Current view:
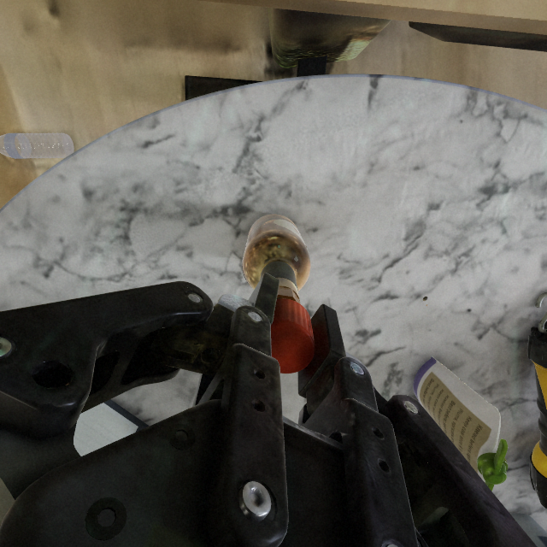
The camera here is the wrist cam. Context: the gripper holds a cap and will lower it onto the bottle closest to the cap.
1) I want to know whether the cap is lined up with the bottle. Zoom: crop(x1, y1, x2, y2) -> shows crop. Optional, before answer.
crop(210, 260, 340, 390)
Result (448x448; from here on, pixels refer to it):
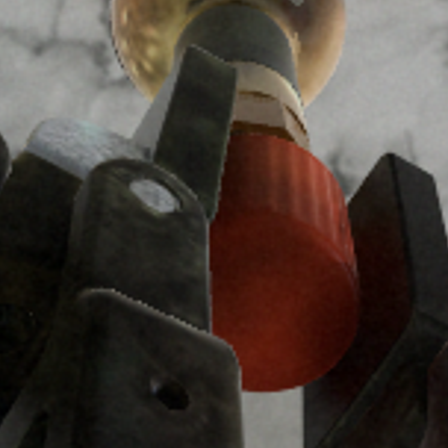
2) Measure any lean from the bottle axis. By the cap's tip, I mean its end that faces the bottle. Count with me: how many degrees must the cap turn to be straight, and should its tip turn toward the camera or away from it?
6 degrees, away from the camera.
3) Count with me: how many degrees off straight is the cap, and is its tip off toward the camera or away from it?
6 degrees, toward the camera.
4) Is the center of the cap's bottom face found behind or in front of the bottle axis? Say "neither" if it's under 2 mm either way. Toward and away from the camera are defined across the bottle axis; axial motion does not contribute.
in front
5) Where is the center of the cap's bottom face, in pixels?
(255, 217)
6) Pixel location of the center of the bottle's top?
(247, 182)
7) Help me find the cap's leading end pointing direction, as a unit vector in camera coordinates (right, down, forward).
[0.06, -0.39, 0.92]
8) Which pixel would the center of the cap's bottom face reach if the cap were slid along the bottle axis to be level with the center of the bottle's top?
(248, 158)
